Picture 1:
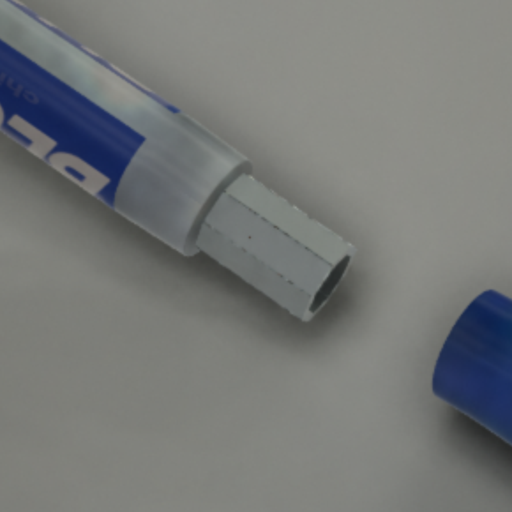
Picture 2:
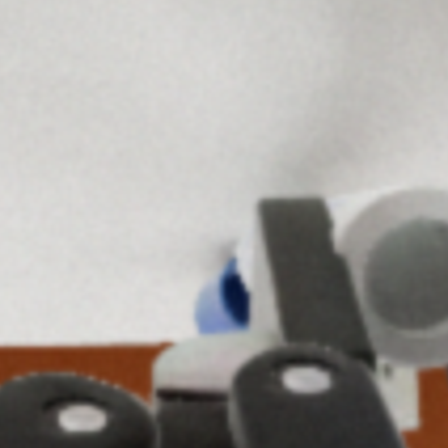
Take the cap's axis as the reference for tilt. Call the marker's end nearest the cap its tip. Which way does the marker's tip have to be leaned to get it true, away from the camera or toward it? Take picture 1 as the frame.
Toward
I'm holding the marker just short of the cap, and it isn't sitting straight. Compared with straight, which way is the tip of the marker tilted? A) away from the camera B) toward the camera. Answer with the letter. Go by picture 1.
A
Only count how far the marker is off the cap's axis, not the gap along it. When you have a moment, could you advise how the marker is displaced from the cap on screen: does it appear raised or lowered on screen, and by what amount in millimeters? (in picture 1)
Lowered, 2.0 mm
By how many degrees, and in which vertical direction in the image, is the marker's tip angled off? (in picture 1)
5° down
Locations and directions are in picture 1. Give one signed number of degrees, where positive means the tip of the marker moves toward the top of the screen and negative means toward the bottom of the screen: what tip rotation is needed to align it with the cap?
5
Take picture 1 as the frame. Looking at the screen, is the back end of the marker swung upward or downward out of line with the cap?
upward
